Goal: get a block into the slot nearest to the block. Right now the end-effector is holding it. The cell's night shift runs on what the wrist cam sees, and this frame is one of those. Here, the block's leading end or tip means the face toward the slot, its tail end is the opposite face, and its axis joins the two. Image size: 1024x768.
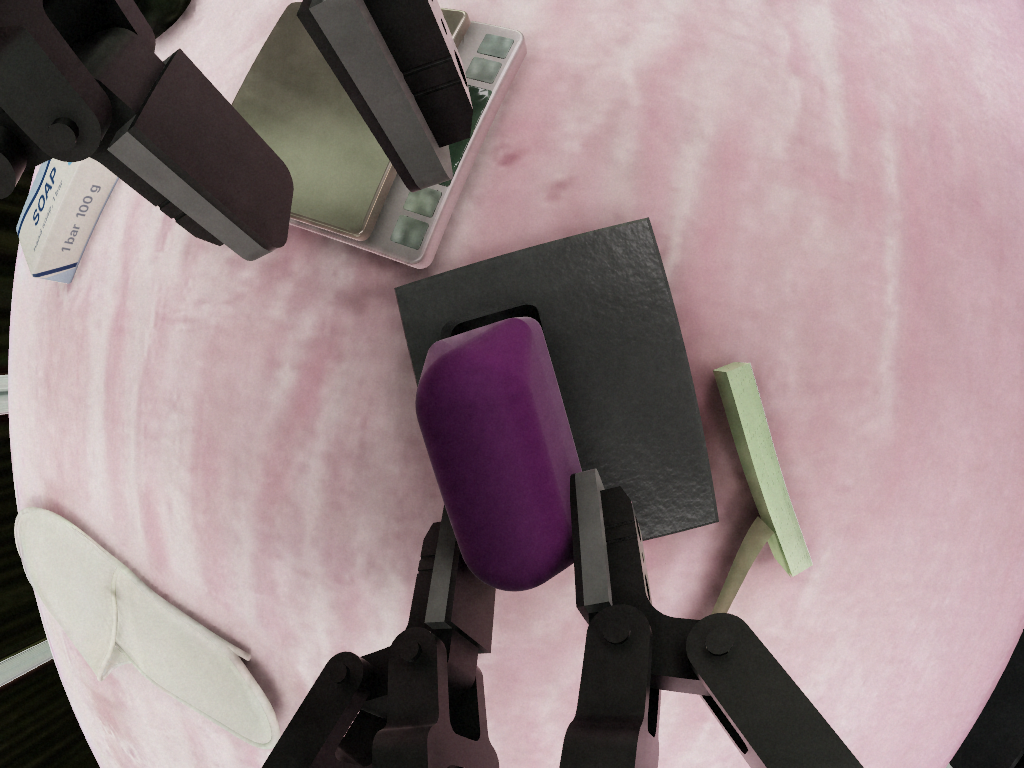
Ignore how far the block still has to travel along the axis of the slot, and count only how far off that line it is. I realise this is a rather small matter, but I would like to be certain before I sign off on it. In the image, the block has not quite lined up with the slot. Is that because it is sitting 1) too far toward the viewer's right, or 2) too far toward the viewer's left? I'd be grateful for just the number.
1
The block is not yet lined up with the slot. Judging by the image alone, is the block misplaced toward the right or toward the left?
Toward the right
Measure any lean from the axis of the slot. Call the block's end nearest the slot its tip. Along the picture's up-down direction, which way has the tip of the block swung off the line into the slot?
Upward
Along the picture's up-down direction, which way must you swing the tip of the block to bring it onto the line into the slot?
Downward
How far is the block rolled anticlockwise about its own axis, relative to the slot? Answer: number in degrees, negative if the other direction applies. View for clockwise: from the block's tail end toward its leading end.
1
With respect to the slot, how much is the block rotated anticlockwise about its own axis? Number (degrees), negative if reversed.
1
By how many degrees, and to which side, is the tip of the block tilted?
4° to the right
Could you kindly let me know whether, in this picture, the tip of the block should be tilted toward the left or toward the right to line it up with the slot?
The tip should be tilted toward the left.
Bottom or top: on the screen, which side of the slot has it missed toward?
bottom
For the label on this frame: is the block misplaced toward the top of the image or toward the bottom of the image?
Bottom
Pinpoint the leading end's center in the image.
(522, 436)
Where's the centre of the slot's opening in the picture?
(512, 419)
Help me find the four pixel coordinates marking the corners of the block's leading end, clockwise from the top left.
(445, 340), (537, 312), (597, 528), (509, 544)
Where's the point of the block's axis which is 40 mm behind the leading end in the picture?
(483, 487)
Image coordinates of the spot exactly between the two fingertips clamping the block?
(530, 524)
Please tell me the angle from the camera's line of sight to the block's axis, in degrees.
19°
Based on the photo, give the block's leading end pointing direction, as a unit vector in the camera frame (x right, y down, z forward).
[0.22, -0.15, 0.96]
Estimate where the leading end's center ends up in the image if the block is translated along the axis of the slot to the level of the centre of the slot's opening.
(526, 432)
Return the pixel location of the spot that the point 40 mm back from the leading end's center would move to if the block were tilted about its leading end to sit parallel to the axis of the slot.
(495, 469)
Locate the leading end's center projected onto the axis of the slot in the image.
(507, 423)
